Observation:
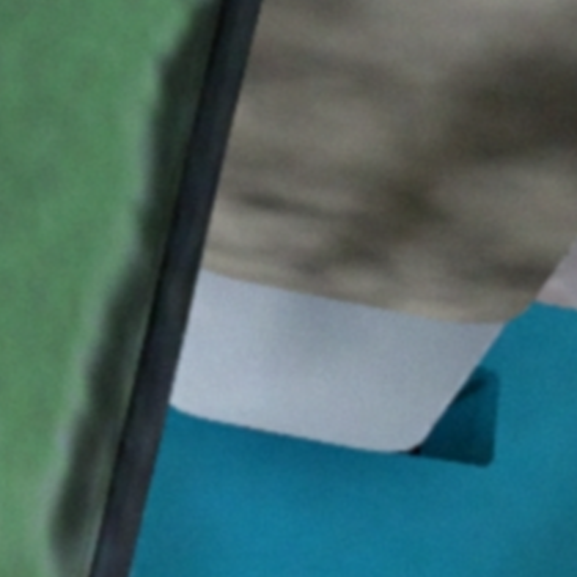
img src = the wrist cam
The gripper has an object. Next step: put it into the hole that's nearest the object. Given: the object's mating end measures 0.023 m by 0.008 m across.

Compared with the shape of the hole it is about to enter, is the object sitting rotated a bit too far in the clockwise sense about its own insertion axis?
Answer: Yes
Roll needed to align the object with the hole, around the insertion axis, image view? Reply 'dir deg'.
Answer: ccw 2.3
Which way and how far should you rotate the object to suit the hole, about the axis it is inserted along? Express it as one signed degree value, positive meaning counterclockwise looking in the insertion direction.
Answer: +2.3°
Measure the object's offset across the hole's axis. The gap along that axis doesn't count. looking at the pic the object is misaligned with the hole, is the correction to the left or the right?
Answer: to the right
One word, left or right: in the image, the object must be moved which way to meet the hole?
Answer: right
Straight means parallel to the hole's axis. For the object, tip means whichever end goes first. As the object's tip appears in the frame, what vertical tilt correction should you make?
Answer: Tip tilted up
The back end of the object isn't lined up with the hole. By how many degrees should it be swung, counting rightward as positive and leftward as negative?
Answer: +2.8°
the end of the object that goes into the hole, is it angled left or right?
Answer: right
